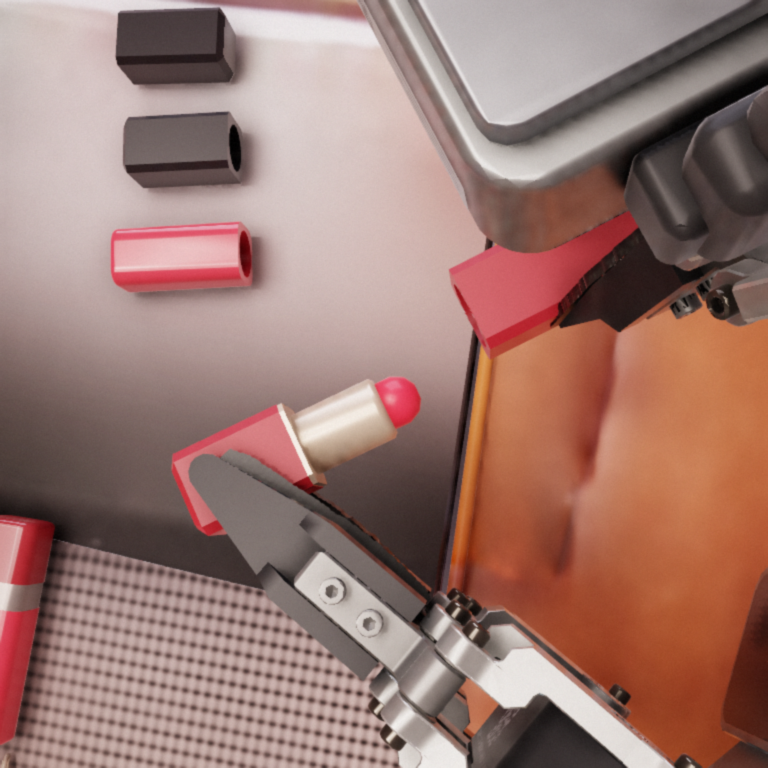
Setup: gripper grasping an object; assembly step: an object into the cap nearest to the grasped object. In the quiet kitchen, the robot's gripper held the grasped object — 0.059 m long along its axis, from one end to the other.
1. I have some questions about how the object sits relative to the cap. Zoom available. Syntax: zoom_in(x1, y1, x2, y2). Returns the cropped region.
zoom_in(240, 220, 590, 570)
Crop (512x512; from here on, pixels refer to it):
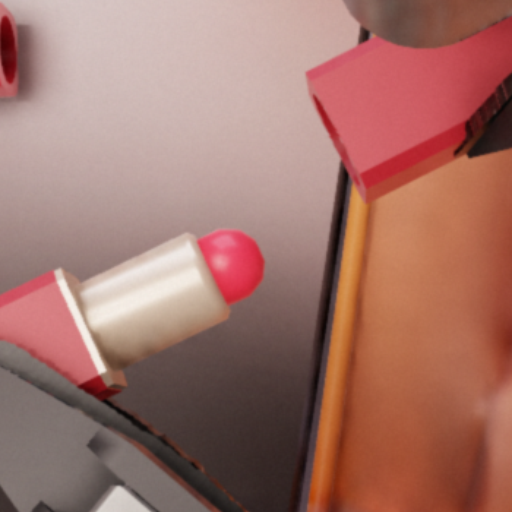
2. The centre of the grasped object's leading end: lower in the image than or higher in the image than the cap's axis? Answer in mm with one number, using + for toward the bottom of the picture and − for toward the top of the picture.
+10.2
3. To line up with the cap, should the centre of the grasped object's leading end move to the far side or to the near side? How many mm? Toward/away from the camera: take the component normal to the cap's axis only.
Unclear from this view: probably between 8.0 mm to the near side and 5.0 mm to the far side. I'd look again from closer, or from another side.
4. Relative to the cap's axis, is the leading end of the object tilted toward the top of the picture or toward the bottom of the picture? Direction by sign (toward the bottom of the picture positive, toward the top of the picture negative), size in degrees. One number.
+1.1
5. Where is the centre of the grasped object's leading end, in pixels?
[259, 250]
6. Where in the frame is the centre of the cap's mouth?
[336, 140]
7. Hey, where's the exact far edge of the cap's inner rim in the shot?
[333, 142]
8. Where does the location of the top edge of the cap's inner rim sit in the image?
[312, 93]
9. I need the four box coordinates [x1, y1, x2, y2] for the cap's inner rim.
[312, 93, 359, 186]
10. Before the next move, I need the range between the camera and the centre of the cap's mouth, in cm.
22.7 cm
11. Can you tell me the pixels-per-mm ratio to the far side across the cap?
0.5
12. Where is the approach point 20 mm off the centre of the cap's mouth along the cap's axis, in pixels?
[224, 196]
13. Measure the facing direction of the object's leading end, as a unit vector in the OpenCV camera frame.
[0.90, -0.43, -0.01]
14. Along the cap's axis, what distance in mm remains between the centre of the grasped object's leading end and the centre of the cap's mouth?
18.8 mm
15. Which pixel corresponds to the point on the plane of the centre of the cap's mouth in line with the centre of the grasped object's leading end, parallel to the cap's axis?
[364, 197]
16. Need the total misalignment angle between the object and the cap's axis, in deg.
1.9
